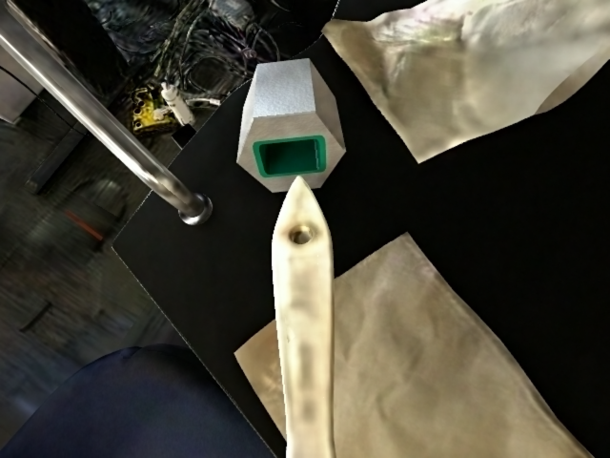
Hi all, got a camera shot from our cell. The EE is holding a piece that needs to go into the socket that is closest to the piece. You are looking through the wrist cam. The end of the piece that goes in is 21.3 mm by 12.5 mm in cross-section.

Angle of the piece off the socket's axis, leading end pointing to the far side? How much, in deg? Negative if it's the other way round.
-1
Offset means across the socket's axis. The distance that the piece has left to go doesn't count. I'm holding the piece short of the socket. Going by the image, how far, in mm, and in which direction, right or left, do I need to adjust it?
3.5 mm, left
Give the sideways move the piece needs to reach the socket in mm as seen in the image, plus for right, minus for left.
-3.5 mm
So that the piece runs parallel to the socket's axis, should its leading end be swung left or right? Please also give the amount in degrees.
0°
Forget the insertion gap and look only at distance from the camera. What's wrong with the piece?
Too far from the camera.
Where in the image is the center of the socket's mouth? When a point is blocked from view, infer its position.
[290, 157]
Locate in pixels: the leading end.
[300, 184]
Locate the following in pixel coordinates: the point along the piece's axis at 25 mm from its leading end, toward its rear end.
[302, 233]
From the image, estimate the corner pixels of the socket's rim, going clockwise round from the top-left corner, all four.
[257, 144], [319, 138], [321, 169], [265, 175]
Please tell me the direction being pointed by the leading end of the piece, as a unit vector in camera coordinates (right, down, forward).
[-0.05, -0.82, 0.57]
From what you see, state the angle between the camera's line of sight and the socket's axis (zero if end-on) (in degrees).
40
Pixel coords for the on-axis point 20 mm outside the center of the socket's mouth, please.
[292, 190]
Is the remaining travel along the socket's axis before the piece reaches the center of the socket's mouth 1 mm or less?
no
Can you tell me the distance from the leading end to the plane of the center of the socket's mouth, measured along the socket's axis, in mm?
14.7
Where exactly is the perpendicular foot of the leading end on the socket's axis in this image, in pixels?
[291, 181]
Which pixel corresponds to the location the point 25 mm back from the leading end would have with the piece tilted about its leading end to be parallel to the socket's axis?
[303, 233]
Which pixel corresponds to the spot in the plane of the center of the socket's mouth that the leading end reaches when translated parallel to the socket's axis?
[298, 161]
